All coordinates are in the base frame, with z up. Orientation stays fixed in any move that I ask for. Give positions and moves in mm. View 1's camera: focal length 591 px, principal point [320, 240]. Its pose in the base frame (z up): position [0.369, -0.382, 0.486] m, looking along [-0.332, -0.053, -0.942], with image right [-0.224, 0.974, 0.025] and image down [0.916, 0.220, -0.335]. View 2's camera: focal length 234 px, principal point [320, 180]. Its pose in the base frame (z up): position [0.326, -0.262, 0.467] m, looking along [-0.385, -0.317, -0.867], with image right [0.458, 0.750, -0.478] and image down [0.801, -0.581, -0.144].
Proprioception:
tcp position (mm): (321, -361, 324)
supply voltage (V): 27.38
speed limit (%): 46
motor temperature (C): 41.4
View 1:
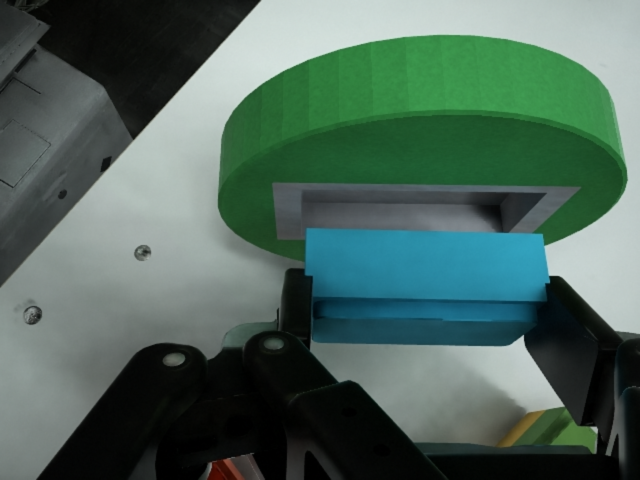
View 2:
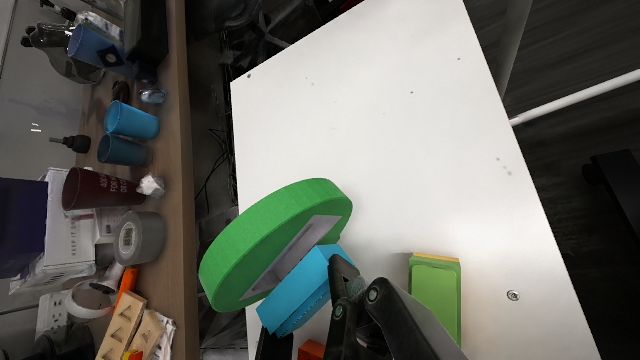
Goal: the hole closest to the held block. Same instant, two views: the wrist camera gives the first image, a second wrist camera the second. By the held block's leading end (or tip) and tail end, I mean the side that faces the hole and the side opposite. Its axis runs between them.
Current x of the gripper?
321
